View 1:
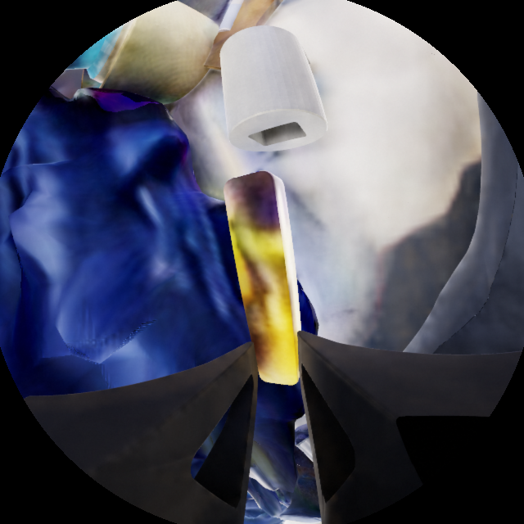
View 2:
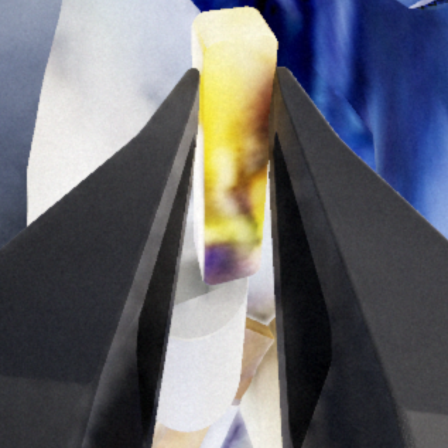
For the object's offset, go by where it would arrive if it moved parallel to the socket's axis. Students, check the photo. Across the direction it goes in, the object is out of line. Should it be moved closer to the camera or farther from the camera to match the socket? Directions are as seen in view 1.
Farther
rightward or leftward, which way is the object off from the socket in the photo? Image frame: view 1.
leftward
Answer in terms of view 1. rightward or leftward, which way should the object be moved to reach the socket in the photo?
rightward
